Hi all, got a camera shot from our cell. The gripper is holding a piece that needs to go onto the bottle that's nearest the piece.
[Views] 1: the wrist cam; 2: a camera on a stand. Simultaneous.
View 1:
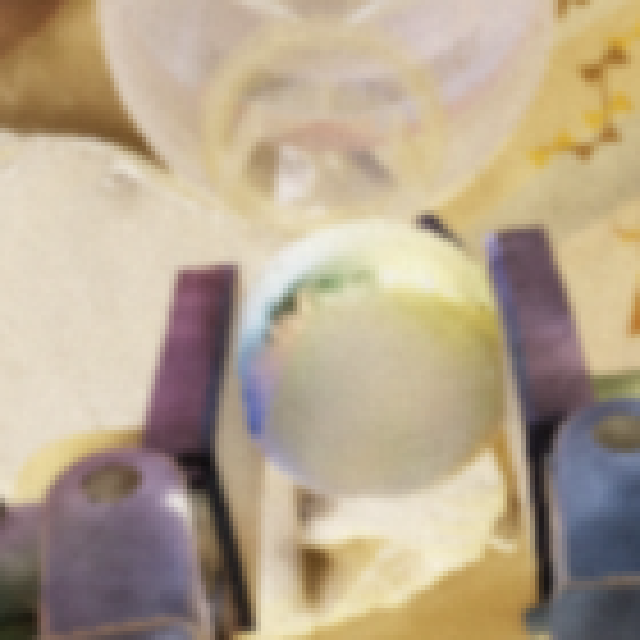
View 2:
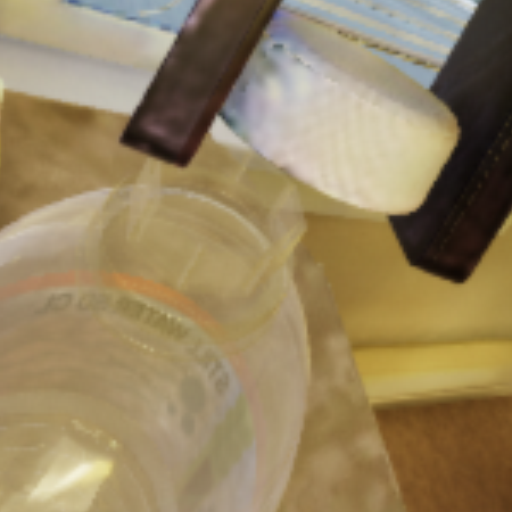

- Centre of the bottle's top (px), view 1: (323, 196)
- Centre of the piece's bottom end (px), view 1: (371, 341)
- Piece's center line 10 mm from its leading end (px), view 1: (373, 393)
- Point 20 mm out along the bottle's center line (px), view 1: (321, 313)
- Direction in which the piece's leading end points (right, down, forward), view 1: [0.00, -0.45, 0.89]
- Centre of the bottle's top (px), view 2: (231, 191)
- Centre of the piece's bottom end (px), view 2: (318, 138)
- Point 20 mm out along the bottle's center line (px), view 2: (298, 78)
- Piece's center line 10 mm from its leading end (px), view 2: (359, 69)
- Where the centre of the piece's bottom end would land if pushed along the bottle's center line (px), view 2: (255, 238)
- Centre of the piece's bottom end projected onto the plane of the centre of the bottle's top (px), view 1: (369, 241)

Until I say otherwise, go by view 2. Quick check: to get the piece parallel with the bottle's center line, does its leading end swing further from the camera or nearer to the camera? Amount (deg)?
Further, 11°

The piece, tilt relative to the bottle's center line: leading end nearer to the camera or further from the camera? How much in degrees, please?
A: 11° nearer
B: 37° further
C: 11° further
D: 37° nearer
A

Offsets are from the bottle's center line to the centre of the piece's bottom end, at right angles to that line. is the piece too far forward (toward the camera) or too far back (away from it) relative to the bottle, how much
too far forward, 5.8 mm

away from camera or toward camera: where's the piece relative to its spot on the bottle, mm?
toward camera, 5.8 mm

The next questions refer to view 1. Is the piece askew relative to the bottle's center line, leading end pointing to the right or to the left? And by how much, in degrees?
Left, 1°

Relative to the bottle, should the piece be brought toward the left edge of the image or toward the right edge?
It should be brought toward the left edge.

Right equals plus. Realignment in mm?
-5.3 mm
